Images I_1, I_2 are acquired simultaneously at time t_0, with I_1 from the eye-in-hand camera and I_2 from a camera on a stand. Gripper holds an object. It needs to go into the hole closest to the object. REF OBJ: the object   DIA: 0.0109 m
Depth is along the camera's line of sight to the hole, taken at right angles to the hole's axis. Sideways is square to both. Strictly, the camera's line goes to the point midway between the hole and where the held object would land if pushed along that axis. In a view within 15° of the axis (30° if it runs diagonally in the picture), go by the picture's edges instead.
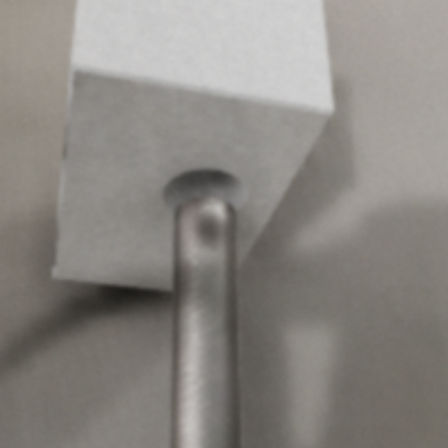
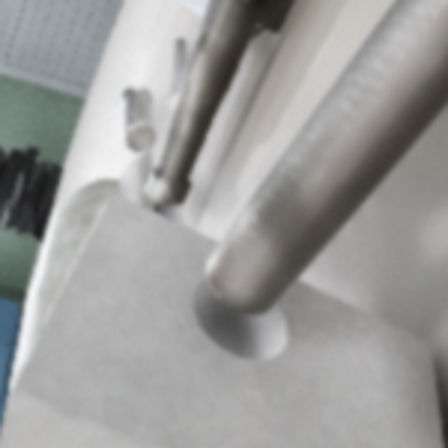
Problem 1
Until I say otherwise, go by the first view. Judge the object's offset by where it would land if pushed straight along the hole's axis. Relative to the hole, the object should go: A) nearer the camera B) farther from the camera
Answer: B
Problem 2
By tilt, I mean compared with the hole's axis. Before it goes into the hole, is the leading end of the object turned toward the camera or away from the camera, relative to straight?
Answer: toward
